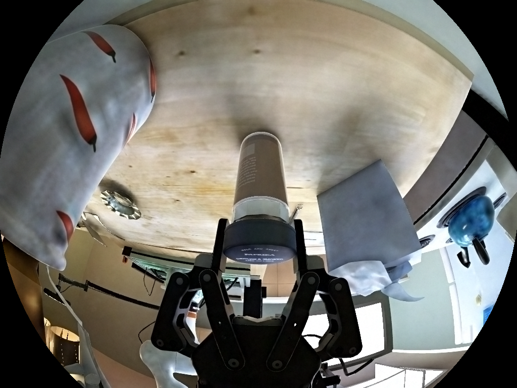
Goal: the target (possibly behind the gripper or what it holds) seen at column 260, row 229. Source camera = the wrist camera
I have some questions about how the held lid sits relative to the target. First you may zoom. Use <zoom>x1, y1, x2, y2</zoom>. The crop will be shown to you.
<zoom>200, 160, 310, 270</zoom>
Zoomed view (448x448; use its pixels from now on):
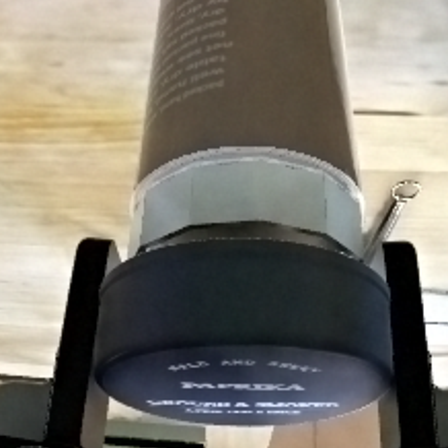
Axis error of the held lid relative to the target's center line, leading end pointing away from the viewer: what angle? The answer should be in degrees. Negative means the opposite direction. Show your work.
Leading end at (244, 306)
10 mm back along its center line: (243, 359)
If it were straight, that would be at (243, 358)
The difference has a component of 0.7 px away from the viewer
At about 2.08 px/mm, that's 0.7 / 2.08 = 0.3 mm
Its tail end leans asin(0.3 / 10) = 2° that way, so its leading end points toward the viewer
Final answer: -2
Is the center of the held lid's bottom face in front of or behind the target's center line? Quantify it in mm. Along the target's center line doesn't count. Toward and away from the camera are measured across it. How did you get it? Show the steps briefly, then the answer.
Leading end at (244, 306), target at (246, 284)
Gap along the axis ≈ 6.8 mm
Pushed straight on, it lands at (245, 272)
Its miss has a component of 11.5 px toward the viewer
Scale that way ≈ 2.48 px/mm
Offset = 11.5 / 2.48 = 4.6 mm
Final answer: In front, 4.6 mm
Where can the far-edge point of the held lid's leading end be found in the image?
(243, 354)
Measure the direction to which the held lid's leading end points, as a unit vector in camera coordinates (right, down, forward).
[0.02, -0.81, 0.59]
